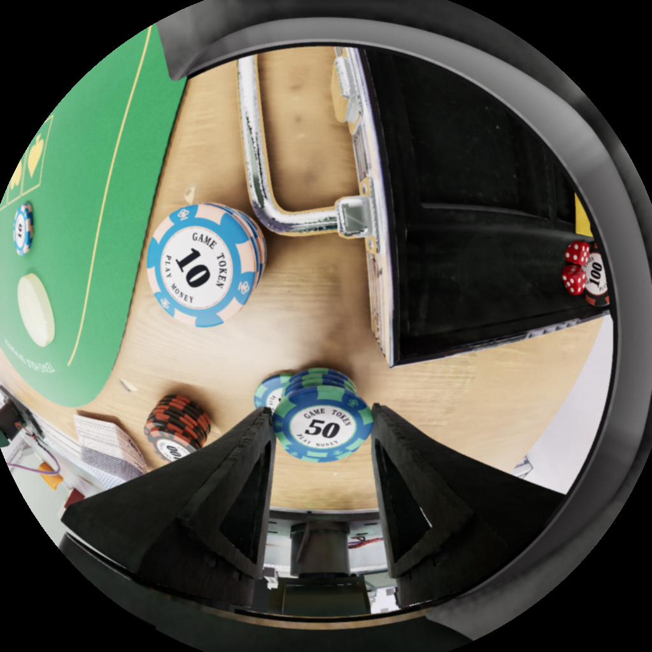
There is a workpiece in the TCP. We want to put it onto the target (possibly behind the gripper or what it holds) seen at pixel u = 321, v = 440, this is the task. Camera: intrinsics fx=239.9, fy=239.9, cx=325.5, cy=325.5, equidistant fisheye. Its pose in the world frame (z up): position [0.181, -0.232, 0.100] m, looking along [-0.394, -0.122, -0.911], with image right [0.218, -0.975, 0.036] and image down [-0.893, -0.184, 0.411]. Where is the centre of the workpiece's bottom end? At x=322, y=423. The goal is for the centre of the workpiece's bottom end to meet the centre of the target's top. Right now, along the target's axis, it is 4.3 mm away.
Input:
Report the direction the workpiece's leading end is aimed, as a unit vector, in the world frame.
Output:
[-0.01, -0.01, -1.00]
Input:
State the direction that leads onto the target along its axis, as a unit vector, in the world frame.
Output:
[0.00, 0.00, -1.00]
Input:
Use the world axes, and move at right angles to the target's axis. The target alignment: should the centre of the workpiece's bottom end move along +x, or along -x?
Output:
-x
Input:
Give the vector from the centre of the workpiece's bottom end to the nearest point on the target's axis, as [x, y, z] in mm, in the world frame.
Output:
[-16.3, -3.1, 0.0]
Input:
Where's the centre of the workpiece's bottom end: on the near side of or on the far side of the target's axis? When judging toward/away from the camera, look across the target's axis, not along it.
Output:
near side
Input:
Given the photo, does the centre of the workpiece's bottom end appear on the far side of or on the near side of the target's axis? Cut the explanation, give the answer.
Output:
near side
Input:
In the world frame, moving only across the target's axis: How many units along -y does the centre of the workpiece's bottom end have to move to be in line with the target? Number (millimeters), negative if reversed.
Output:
+3.1
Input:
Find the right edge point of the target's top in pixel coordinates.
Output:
x=365, y=437
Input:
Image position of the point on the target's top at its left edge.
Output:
x=278, y=440
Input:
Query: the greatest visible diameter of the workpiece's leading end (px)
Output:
99
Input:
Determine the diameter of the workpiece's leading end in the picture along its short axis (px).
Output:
67
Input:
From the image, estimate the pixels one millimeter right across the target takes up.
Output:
2.2
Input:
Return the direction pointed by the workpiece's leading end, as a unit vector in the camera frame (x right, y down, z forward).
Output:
[-0.03, -0.40, 0.92]
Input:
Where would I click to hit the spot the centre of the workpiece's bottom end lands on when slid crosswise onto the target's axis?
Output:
x=321, y=447
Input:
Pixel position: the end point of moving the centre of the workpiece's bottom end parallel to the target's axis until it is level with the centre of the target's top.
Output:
x=322, y=415
